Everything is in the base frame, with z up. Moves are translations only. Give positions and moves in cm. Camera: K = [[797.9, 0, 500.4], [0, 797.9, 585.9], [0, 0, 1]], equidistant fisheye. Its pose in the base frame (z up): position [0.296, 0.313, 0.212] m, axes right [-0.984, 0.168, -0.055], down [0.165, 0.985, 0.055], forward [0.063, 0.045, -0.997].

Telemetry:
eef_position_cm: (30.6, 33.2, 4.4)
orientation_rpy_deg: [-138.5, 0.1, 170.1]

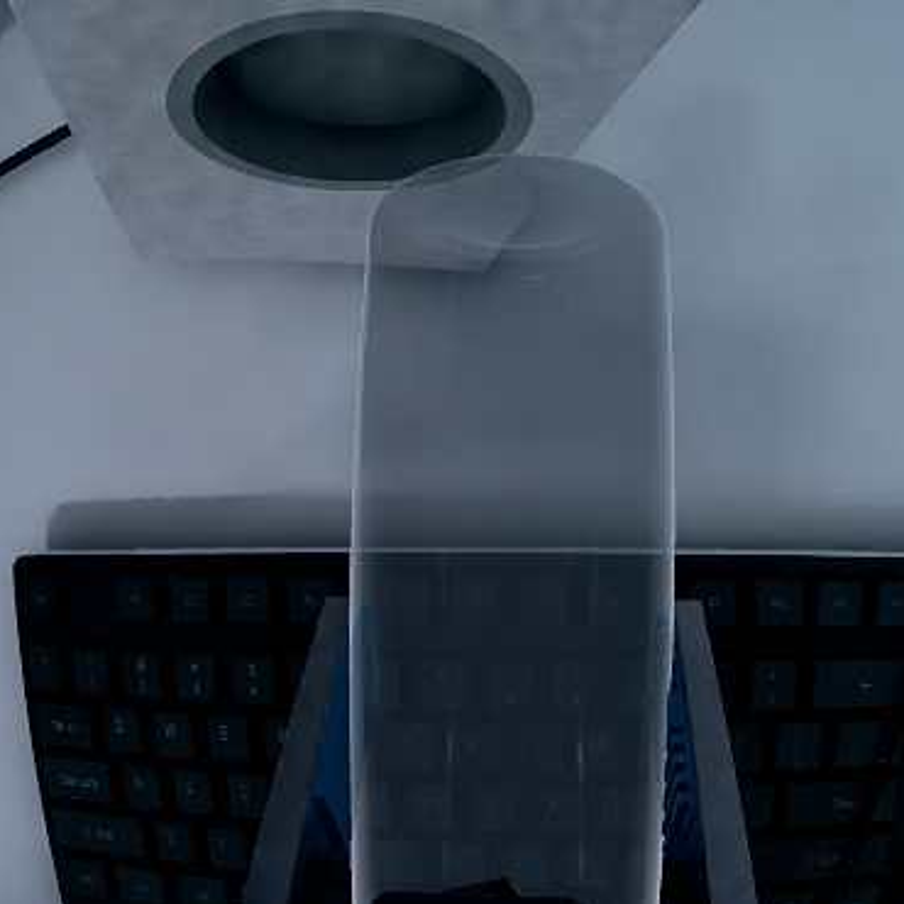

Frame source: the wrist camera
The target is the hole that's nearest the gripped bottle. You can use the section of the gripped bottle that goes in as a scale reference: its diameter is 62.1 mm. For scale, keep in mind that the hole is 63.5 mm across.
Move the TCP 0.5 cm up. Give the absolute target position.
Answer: (30.6, 33.2, 4.9)

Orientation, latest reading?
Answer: [-138.5, 0.1, 170.1]

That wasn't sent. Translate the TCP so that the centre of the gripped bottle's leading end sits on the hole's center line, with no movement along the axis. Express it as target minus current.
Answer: (3.3, -0.6, 1.7)
